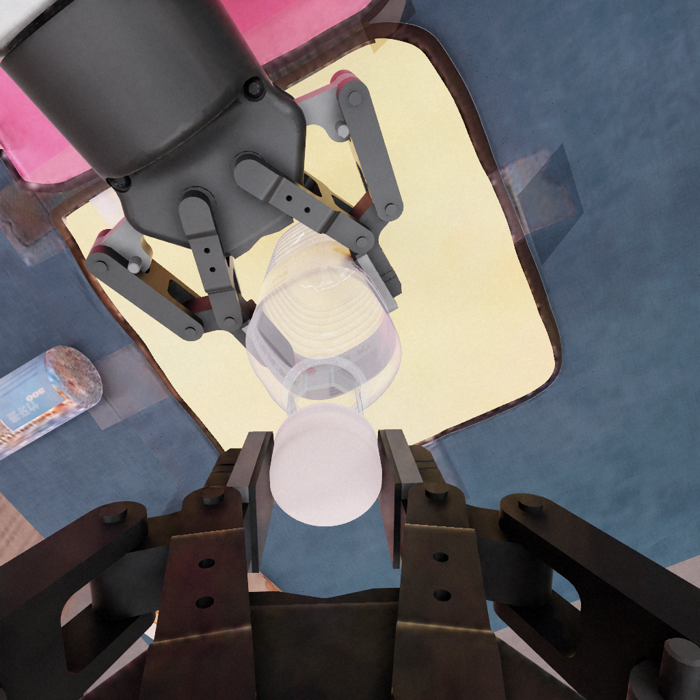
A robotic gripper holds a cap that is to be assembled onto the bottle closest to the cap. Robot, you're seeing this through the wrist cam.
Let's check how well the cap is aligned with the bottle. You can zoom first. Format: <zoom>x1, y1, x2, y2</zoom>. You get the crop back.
<zoom>250, 370, 410, 530</zoom>
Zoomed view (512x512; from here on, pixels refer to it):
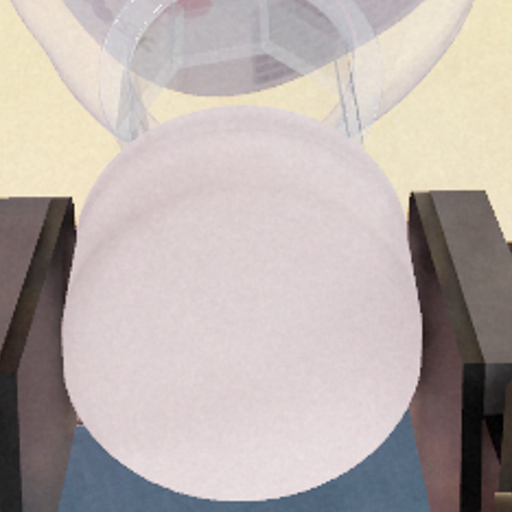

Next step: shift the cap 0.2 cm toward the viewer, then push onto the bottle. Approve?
No. Swing the cap's rear end 2.6° away from the viewer, pivoting on its leading end. Then make that move, and push it straight on.
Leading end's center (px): (242, 254)
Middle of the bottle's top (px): (243, 152)
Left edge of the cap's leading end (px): (74, 256)
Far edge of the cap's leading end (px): (243, 394)
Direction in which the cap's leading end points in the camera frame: [-0.04, -0.36, 0.93]

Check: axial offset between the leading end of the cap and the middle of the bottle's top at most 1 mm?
No
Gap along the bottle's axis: 1.6 cm
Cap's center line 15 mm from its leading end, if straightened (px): (243, 352)
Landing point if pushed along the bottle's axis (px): (242, 165)
